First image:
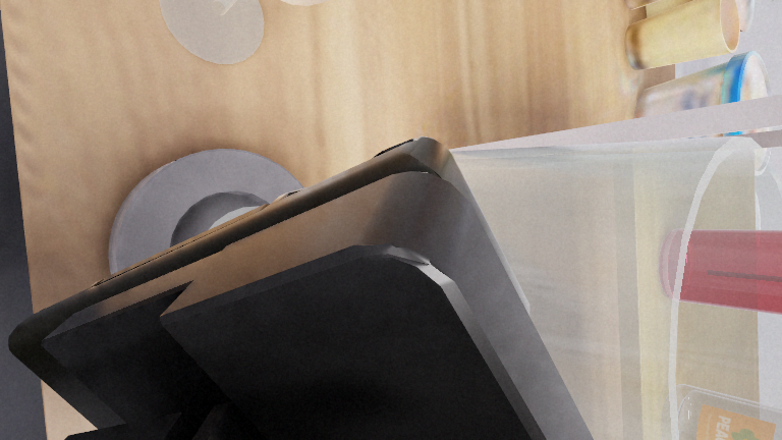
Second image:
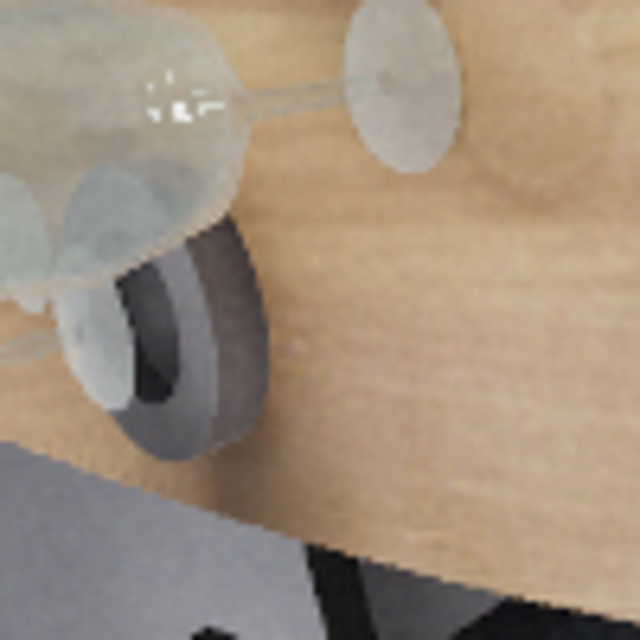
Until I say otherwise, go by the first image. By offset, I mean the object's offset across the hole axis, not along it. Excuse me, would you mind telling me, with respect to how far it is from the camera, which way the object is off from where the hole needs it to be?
Too far from the camera

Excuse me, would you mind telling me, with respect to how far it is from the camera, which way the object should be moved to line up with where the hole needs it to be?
Nearer the camera

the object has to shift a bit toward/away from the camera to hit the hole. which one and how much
toward, 3.6 mm

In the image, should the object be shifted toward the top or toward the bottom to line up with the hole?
Toward the top

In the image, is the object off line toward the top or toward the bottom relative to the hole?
Toward the bottom
